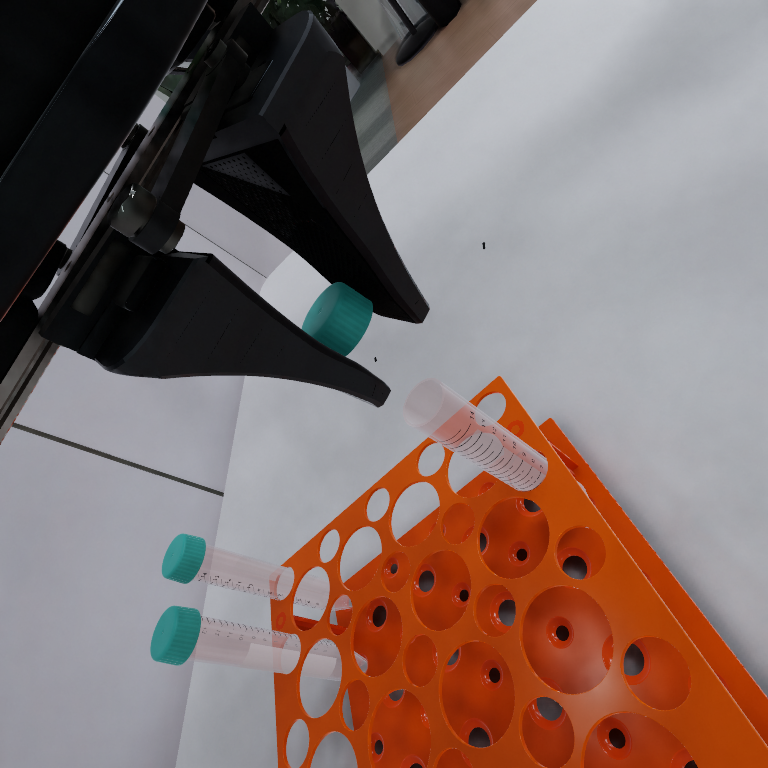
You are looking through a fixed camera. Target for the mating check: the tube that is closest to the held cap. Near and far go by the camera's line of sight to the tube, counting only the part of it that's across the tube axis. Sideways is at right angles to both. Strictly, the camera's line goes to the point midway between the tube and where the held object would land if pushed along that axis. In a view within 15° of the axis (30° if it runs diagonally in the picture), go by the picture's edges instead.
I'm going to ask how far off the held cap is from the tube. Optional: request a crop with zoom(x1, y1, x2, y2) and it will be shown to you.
zoom(320, 240, 530, 450)
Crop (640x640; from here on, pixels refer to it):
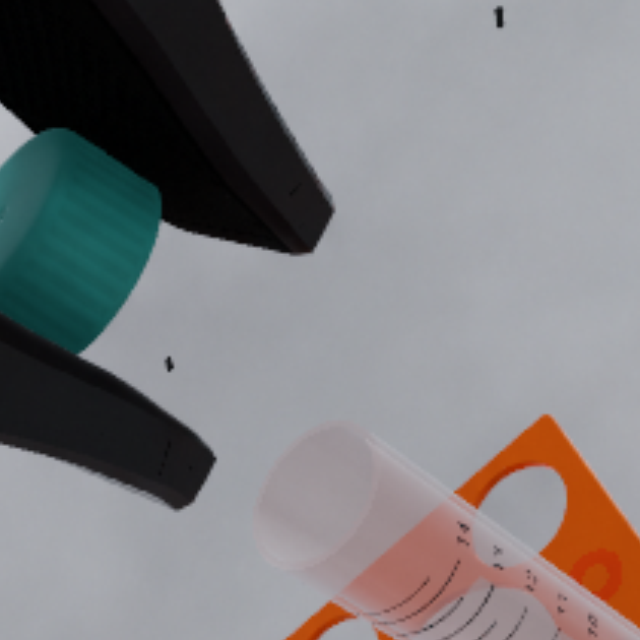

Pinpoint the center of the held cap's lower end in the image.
(90, 275)

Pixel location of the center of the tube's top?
(313, 493)

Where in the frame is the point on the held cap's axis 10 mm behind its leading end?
(5, 219)

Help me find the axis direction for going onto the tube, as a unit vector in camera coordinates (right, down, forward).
[0.69, 0.46, 0.56]

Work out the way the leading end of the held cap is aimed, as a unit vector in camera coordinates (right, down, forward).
[0.74, 0.46, 0.49]

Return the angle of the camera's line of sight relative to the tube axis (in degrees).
51 degrees

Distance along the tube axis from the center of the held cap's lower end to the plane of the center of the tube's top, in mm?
29.6 mm

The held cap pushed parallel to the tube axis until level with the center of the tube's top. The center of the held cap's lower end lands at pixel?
(292, 419)

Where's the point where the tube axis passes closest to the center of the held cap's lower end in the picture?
(102, 349)

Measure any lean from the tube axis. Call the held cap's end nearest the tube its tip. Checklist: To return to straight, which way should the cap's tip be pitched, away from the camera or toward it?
The tip should be pitched 5° away from the camera.

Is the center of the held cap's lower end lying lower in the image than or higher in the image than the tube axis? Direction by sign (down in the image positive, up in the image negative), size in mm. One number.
-4.9

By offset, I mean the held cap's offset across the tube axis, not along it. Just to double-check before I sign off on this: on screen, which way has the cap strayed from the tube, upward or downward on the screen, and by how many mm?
Upward, 4.9 mm

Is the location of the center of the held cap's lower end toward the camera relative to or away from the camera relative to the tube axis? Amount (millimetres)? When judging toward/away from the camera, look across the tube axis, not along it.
Away, 10.1 mm

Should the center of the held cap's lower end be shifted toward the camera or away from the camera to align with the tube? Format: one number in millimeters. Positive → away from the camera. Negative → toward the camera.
-10.1
